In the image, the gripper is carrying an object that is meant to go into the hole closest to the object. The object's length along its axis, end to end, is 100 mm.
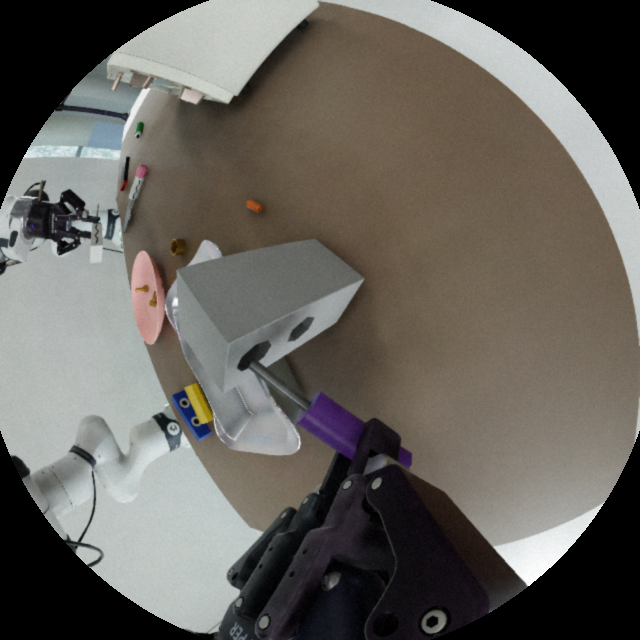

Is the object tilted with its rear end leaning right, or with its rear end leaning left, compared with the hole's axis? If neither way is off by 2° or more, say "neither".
right

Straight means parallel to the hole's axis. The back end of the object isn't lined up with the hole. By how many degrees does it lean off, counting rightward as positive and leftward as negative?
+10°

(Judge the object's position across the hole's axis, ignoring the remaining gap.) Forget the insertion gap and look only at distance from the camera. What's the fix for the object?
Move it away from the camera.

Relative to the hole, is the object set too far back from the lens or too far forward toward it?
Too far forward toward the lens, 7.2 mm.

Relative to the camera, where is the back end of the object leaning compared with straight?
Away from the camera

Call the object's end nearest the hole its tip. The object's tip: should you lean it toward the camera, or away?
away
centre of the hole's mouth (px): (254, 356)
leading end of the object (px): (251, 362)
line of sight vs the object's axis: 81°
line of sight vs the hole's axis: 70°
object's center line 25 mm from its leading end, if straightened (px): (283, 400)
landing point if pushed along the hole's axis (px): (246, 356)
